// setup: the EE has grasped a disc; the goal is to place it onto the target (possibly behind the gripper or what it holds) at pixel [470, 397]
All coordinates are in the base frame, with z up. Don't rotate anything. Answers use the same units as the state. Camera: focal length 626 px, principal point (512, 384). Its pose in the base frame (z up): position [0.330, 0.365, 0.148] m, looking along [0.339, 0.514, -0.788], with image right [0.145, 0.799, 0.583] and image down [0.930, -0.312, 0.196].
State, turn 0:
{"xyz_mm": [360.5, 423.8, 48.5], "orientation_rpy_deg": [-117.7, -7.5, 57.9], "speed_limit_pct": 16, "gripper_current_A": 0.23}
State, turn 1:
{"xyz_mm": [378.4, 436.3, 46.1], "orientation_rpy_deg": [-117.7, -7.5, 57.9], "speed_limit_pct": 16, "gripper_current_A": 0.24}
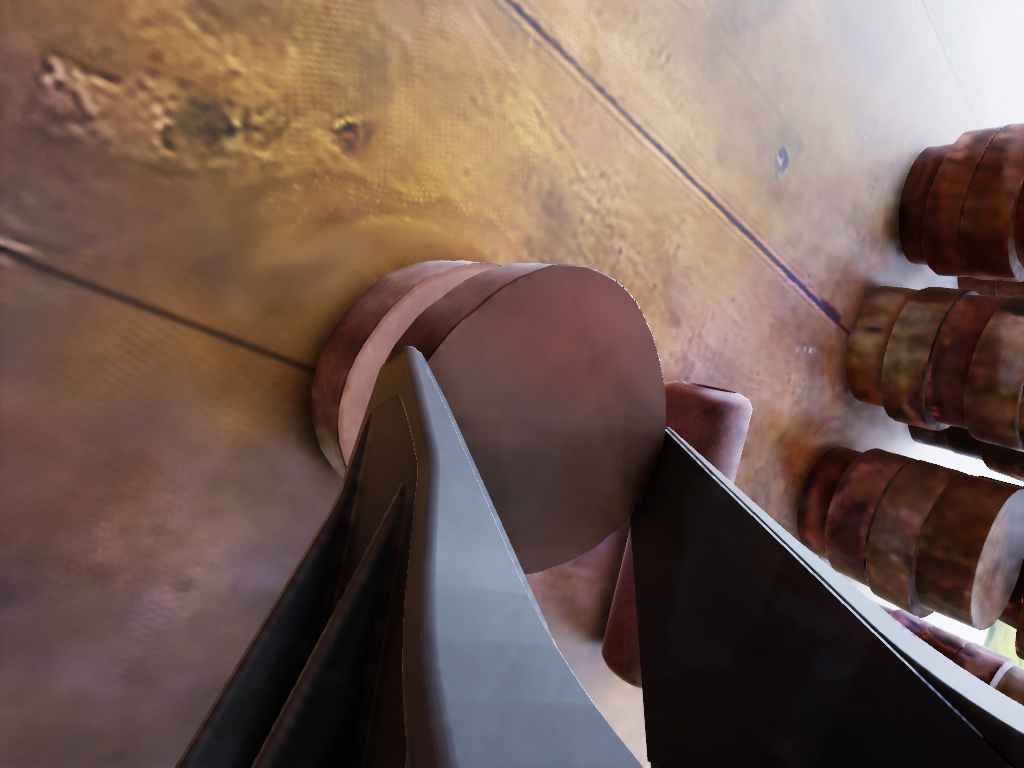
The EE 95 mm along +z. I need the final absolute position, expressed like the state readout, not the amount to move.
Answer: [378.4, 436.3, 141.1]
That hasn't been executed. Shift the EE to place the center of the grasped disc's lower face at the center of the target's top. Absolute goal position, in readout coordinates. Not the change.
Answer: [379.1, 435.8, 31.5]
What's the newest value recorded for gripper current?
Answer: 0.24 A
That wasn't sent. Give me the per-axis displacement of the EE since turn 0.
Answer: [17.9, 12.5, -2.4]
